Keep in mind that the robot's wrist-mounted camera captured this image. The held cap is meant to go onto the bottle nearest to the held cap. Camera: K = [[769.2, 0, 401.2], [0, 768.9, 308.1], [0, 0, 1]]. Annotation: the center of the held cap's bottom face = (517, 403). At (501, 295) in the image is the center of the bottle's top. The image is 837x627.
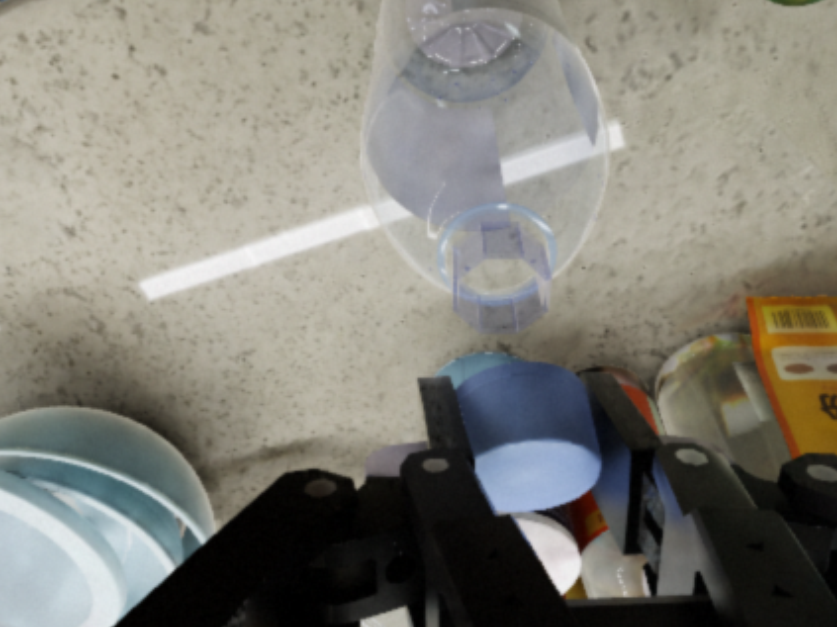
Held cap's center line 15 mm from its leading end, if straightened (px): (523, 454)
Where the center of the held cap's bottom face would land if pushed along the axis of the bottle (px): (507, 328)
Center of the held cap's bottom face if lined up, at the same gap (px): (511, 368)

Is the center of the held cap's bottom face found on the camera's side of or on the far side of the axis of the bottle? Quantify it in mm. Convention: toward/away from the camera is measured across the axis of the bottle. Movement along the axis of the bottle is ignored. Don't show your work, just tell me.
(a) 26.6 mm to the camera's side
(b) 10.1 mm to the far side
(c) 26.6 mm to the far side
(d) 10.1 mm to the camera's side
b

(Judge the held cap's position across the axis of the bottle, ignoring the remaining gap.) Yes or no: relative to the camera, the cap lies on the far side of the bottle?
Yes
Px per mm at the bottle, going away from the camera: 3.4
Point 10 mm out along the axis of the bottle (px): (504, 320)
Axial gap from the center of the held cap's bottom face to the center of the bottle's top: 26.8 mm
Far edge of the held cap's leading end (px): (521, 440)

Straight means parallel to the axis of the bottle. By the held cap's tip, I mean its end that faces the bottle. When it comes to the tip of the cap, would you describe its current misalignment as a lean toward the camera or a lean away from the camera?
Toward

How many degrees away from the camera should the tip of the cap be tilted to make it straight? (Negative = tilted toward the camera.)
13°
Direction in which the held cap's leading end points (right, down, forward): [-0.03, -0.74, 0.67]
